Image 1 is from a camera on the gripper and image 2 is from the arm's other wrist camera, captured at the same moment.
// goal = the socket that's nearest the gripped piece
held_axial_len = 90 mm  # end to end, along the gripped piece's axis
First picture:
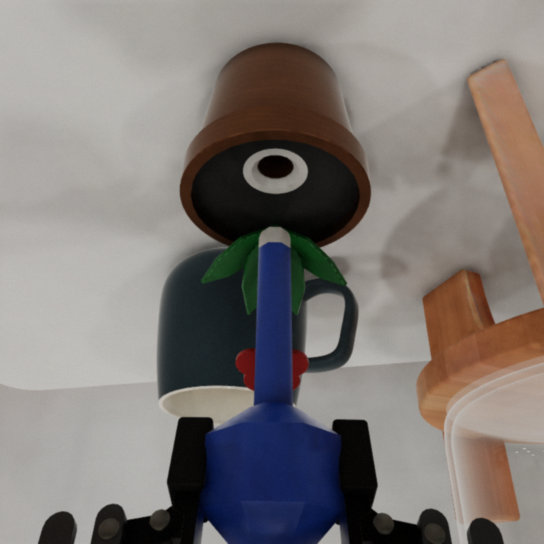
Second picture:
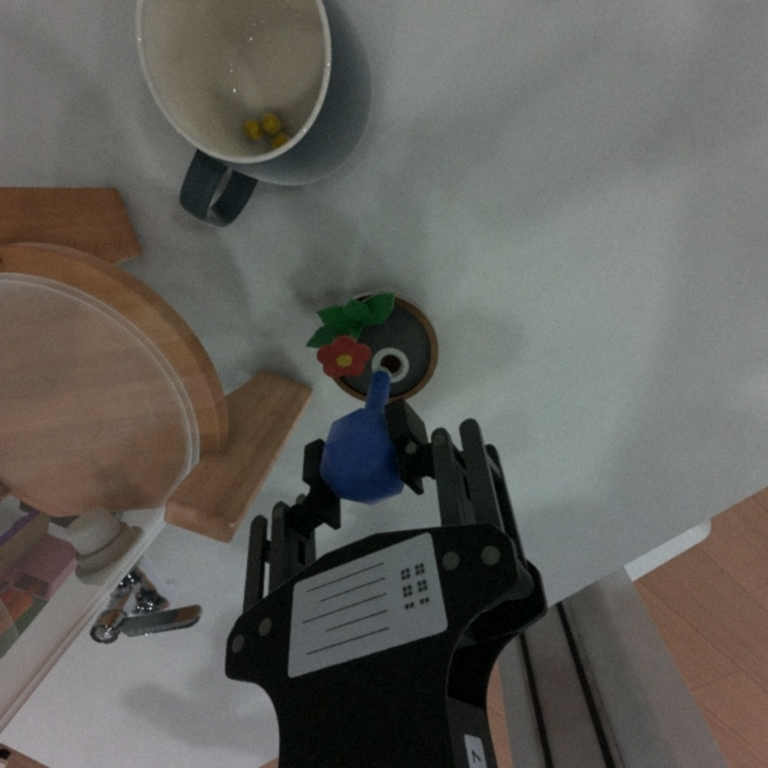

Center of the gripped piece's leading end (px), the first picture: [274, 234]
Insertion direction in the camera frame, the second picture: [0.09, -0.41, 0.91]
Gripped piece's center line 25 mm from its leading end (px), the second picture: [377, 395]
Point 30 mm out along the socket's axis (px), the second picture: [385, 386]
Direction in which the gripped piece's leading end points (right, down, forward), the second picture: [0.08, -0.45, 0.89]
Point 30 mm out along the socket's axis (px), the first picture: [273, 245]
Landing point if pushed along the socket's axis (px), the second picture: [385, 358]

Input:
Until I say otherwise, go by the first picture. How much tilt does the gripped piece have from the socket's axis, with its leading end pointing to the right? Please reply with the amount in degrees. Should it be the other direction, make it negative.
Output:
-1

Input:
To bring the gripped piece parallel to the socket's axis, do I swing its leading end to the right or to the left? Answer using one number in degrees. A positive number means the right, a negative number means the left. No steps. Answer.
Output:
+1

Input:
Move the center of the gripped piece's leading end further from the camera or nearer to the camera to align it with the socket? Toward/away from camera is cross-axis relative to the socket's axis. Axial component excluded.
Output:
Nearer

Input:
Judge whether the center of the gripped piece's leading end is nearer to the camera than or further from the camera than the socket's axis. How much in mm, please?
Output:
5.0 mm further
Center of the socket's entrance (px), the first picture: [275, 172]

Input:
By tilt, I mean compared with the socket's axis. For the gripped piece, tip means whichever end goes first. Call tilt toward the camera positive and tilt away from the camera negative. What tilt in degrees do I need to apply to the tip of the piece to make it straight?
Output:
+3°

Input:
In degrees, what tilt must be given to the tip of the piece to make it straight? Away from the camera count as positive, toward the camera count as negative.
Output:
-3°
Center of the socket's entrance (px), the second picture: [390, 365]
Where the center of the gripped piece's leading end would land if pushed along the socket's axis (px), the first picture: [275, 182]
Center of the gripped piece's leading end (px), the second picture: [381, 373]

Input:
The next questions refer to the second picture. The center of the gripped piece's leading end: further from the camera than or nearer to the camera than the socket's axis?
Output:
Nearer

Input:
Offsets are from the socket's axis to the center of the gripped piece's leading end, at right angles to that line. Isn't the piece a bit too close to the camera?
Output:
Yes
